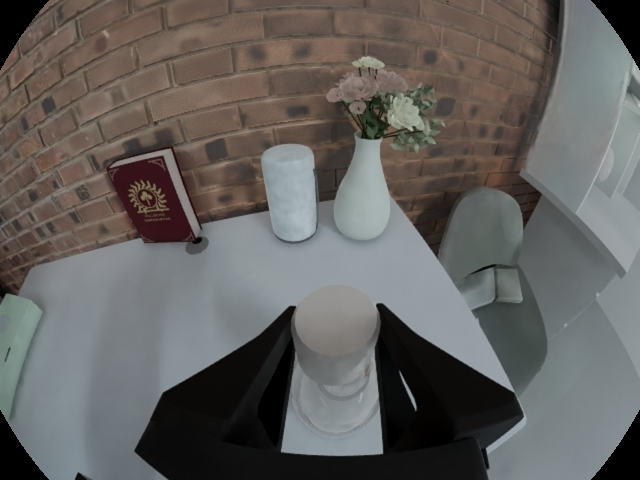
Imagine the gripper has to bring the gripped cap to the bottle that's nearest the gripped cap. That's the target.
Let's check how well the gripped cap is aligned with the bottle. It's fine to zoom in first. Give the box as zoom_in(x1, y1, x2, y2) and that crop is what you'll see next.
zoom_in(290, 300, 420, 430)
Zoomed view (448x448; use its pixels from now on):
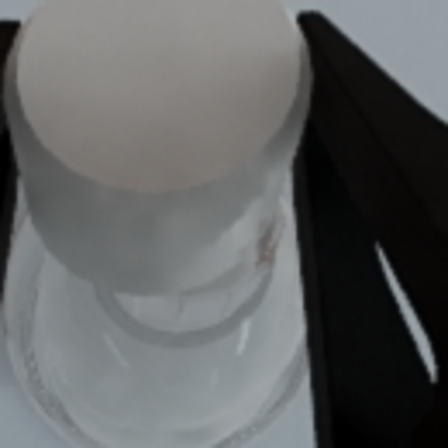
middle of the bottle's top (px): [192, 215]
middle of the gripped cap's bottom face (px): [153, 171]
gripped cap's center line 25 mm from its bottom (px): [157, 80]
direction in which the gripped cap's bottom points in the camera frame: [0.03, 0.77, 0.63]
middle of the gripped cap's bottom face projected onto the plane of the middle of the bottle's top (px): [148, 231]
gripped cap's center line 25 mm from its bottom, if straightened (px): [159, 95]

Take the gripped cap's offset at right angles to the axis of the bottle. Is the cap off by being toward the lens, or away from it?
Toward the lens, 4 mm.

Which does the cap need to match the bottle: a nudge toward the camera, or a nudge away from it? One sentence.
It needs a nudge away from the camera.

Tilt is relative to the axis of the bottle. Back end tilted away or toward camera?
away

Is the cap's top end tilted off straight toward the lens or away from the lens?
Away from the lens, 5 degrees.

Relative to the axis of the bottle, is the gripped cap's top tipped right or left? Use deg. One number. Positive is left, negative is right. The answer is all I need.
1

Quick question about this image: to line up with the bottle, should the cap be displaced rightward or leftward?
It should be displaced rightward.
